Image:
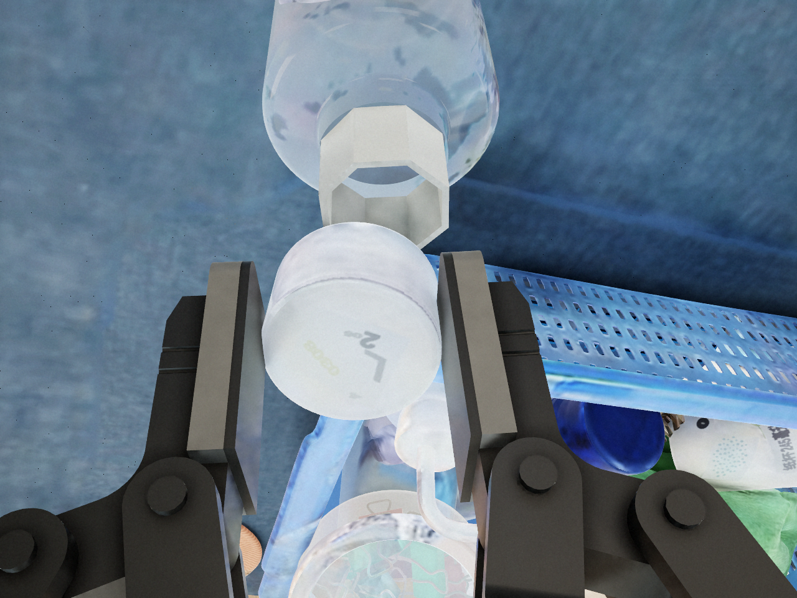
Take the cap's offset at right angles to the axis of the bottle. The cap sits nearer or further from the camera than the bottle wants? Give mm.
Further, 12.1 mm.

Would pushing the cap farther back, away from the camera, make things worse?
Yes

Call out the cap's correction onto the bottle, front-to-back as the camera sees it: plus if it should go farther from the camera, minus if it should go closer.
-12.1 mm

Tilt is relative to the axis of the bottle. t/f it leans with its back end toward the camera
true

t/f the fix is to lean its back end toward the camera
false

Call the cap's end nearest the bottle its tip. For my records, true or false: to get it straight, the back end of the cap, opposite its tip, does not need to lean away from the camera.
False

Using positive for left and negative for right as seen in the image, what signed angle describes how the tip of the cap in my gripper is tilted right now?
-3°

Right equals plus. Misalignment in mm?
-5.9 mm

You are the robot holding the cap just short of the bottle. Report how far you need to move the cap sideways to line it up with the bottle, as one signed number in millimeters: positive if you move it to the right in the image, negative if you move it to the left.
+5.9 mm

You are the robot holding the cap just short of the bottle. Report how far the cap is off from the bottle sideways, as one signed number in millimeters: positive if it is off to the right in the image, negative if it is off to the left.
-5.9 mm
